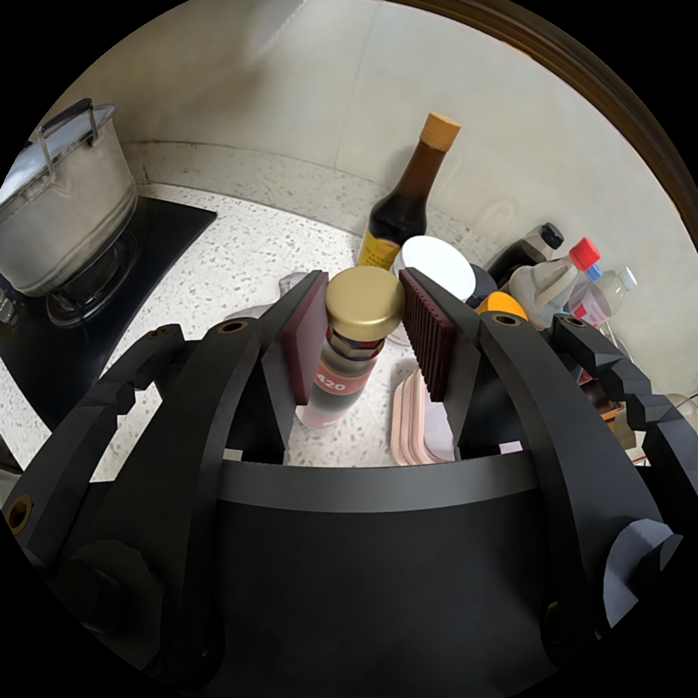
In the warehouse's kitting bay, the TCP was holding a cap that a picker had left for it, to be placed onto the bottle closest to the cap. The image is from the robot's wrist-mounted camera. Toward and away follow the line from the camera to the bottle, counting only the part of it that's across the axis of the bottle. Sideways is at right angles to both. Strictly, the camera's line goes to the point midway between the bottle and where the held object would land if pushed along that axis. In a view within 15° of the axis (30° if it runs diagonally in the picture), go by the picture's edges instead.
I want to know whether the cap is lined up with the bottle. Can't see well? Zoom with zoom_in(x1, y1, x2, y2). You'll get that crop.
zoom_in(300, 270, 440, 410)
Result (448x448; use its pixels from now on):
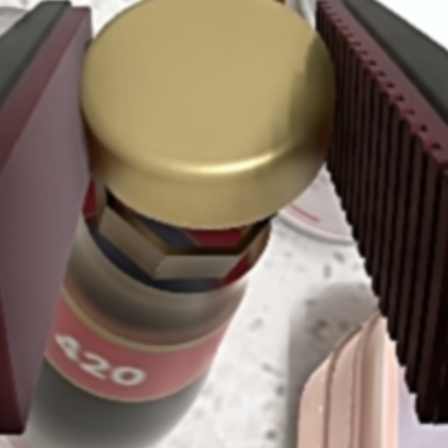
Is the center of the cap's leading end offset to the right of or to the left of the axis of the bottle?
left
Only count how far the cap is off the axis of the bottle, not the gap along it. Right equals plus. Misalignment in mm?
-0.9 mm
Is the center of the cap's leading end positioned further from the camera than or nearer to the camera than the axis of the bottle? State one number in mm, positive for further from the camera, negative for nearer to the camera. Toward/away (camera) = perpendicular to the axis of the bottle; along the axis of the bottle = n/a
1.6
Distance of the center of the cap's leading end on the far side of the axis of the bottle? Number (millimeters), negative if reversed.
1.6
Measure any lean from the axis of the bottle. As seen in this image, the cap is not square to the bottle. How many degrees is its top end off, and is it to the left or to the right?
17 degrees, to the left
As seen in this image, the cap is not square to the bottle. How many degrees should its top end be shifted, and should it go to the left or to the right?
17 degrees, to the right
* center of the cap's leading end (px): (207, 127)
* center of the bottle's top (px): (192, 173)
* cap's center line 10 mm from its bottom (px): (206, 78)
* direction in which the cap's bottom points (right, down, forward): [0.06, 0.51, 0.86]
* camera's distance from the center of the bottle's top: 12.3 cm
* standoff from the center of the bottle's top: 9.4 mm
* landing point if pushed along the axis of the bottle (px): (191, 161)
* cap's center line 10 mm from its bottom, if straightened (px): (228, 85)
